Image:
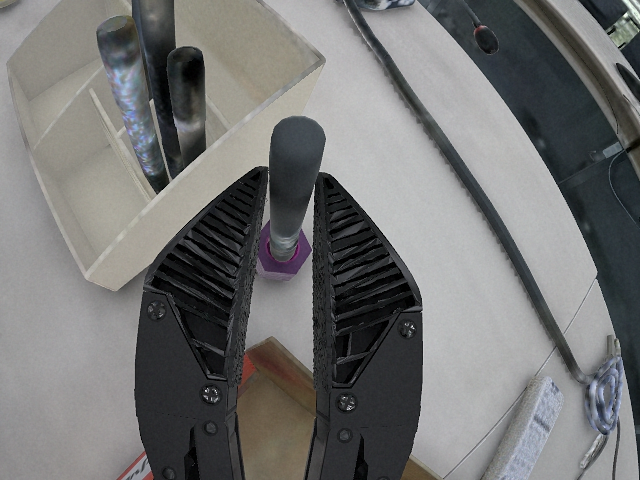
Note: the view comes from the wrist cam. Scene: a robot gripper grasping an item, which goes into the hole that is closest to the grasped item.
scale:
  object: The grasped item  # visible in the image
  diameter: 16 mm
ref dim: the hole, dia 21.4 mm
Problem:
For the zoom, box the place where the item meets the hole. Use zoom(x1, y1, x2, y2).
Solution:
zoom(230, 190, 330, 290)
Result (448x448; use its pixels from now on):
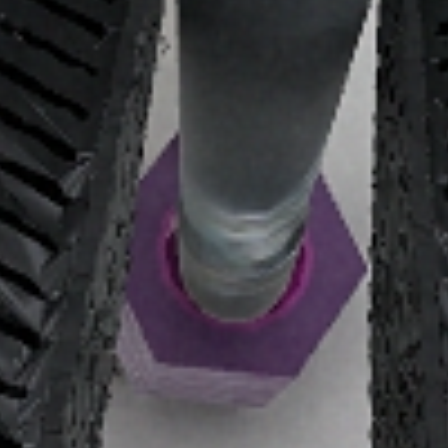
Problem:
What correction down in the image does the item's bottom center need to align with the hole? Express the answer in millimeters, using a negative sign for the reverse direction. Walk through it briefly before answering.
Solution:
Bottom at (234, 276), hole at (235, 252)
Gap along the axis ≈ 1.2 mm
Pushed straight in, it lands at (232, 278)
Its miss has a component of 26.6 px down in the image
Scale that way ≈ 6.51 px/mm
Offset = 26.6 / 6.51 = 4.1 mm
So: -4.1
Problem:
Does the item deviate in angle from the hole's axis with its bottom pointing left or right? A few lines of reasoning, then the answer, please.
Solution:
Bottom at (234, 276)
50 mm back along its center line: (245, 189)
If it were straight, that would be at (309, 167)
The difference has a component of 62.1 px left
At about 8.58 px/mm, that's 62.1 / 8.58 = 7.2 mm
Its back end leans asin(7.2 / 50) = 8° that way, so its bottom points right
So: right
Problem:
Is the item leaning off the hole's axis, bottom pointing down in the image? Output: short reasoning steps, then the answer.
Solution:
Bottom at (234, 276)
50 mm back along its center line: (245, 189)
If it were straight, that would be at (309, 167)
The difference has a component of 26.1 px down in the image
At about 8.26 px/mm, that's 26.1 / 8.26 = 3.2 mm
Its back end leans asin(3.2 / 50) = 4° that way, so its bottom points up in the image
So: no
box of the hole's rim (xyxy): [165, 184, 305, 321]
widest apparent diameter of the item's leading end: 98 px
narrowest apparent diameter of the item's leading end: 94 px
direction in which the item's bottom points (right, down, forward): [-0.14, 0.23, 0.96]
